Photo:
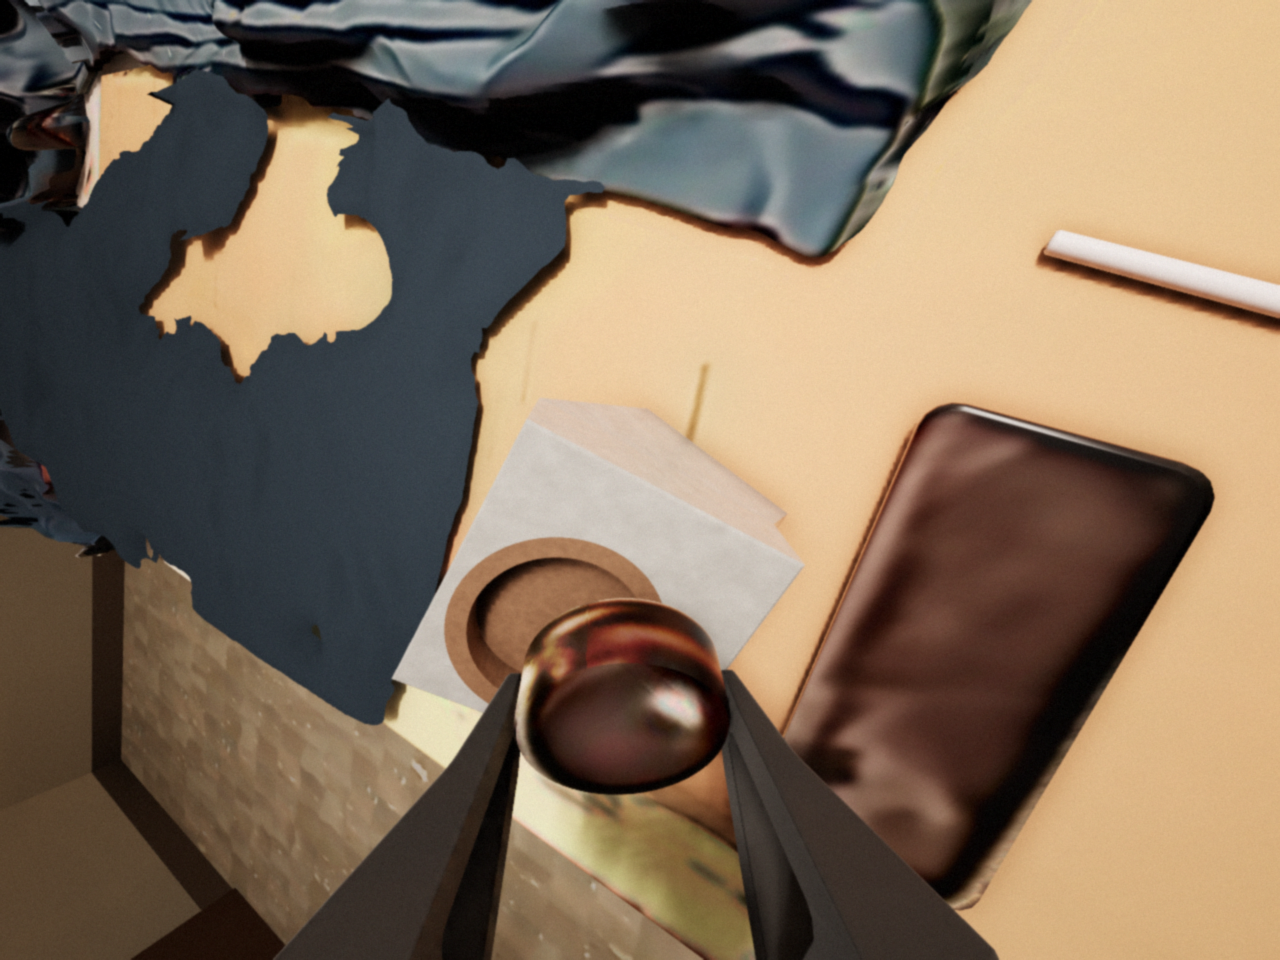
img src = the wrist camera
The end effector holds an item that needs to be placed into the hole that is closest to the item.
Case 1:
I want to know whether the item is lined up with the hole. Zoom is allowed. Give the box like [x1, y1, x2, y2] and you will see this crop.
[310, 410, 860, 960]
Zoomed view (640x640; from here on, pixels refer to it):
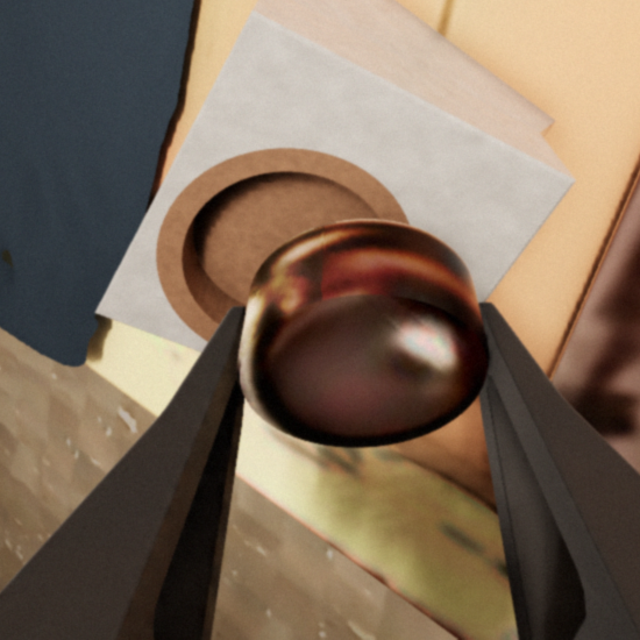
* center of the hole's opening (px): [288, 263]
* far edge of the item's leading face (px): [357, 370]
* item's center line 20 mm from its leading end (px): [364, 379]
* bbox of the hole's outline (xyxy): [182, 171, 390, 344]
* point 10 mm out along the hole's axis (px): [284, 288]
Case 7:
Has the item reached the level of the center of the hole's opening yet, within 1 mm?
no
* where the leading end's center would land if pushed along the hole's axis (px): [360, 259]
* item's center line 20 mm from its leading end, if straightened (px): [366, 367]
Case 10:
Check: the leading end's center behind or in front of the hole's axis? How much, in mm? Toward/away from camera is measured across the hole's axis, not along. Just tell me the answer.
in front, 1.5 mm
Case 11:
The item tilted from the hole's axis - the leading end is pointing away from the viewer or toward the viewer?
toward
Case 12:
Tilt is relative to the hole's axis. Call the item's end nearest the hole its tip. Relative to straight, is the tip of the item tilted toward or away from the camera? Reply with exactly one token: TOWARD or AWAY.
TOWARD
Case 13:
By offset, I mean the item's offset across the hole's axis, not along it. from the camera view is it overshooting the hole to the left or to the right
to the right
